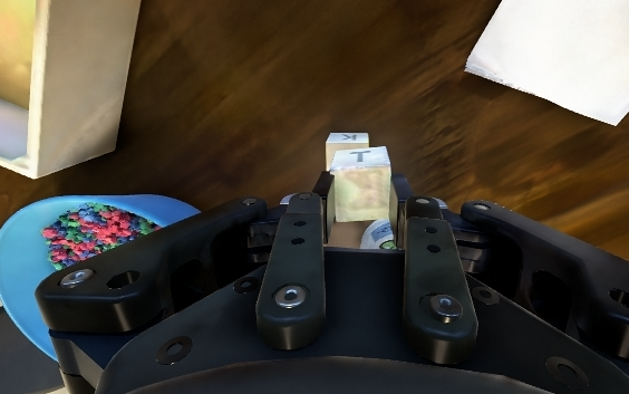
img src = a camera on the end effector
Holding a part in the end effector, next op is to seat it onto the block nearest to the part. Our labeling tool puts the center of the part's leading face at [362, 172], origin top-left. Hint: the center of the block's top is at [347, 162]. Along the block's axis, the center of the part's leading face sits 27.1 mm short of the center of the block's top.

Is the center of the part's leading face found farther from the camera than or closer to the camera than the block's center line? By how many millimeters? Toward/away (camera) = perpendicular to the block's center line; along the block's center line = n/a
5 mm closer
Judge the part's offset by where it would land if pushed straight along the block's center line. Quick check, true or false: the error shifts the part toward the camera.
True
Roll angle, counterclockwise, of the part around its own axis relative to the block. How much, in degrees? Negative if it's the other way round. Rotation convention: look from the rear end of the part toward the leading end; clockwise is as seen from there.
+6.2
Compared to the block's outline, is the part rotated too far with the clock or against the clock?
against
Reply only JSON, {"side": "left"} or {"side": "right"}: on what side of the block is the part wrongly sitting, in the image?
{"side": "right"}
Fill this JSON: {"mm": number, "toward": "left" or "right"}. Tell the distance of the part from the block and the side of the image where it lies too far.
{"mm": 10, "toward": "right"}
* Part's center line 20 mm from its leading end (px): [362, 185]
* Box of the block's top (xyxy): [325, 141, 369, 183]
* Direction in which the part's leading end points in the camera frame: [0.06, -0.34, 0.94]
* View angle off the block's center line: 19.2°
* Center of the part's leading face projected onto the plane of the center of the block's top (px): [362, 158]
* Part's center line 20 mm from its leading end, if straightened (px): [362, 185]
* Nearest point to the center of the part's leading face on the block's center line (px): [344, 177]
